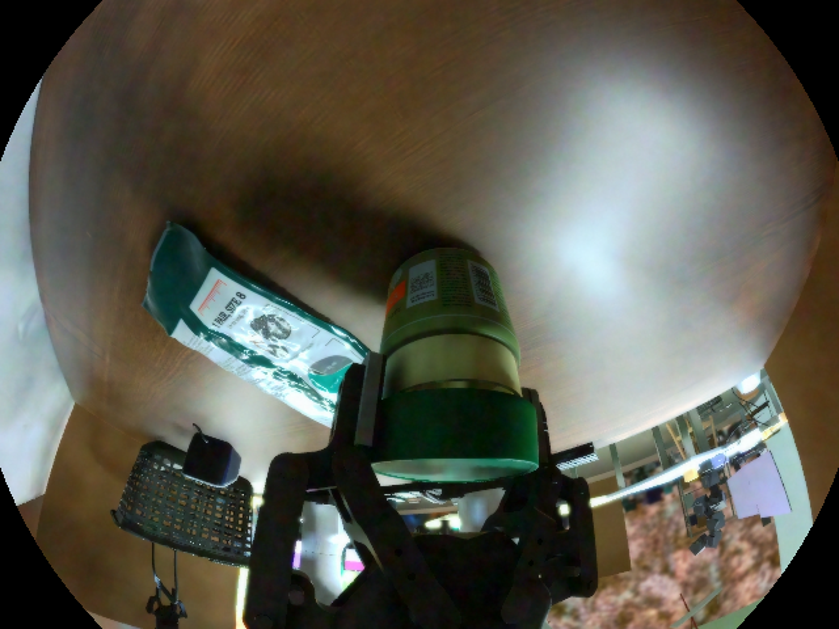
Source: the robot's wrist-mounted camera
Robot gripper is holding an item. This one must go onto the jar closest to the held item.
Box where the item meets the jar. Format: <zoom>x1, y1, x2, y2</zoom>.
<zoom>350, 240, 600, 490</zoom>
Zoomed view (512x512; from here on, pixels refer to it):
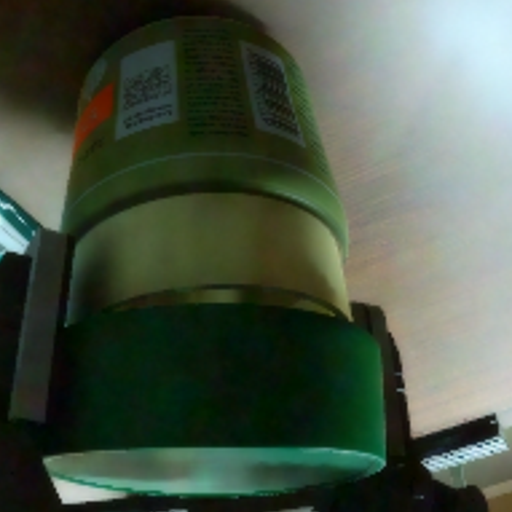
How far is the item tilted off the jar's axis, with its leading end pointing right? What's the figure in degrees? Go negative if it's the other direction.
3.0
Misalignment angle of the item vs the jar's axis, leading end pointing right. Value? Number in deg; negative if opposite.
3.0
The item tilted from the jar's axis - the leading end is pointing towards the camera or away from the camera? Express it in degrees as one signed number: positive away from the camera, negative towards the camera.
-5.2
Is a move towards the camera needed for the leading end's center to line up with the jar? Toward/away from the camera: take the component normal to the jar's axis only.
No
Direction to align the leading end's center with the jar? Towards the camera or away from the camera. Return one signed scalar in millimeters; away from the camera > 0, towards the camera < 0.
4.1
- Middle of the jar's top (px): (209, 357)
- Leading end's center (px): (210, 369)
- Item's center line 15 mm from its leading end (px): (209, 441)
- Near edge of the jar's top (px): (205, 284)
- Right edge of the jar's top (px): (353, 345)
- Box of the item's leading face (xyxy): [40, 302, 380, 410]
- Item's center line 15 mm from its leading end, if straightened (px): (213, 439)
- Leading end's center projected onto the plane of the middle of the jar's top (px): (209, 349)
